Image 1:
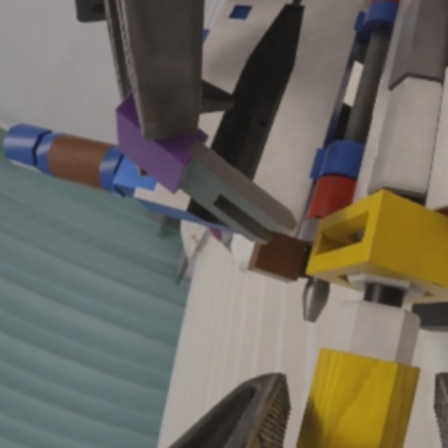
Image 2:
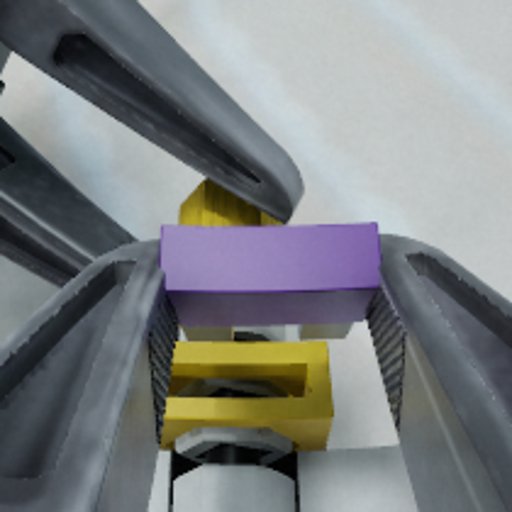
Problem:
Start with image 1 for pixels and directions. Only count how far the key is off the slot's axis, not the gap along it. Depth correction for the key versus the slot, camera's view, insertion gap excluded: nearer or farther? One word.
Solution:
nearer
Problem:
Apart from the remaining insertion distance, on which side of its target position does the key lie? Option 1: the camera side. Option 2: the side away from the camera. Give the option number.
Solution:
2
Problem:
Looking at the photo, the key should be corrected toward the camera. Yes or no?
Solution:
Yes
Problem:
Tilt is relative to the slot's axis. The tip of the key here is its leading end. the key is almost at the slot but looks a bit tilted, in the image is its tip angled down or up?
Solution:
its tip is angled down.
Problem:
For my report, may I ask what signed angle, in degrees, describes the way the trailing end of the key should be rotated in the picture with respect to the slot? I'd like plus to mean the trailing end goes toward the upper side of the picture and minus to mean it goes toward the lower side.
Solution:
-16°
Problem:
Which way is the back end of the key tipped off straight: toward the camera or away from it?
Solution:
The back end is tipped away from the camera.
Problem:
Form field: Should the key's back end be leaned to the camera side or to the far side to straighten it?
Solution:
The back end should be leaned 4° to the camera side.
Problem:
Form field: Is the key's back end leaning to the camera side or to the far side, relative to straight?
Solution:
The back end leans 4° to the far side.
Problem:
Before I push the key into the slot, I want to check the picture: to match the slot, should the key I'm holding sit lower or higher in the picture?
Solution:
higher
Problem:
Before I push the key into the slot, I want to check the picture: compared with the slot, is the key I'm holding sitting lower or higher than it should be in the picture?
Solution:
lower
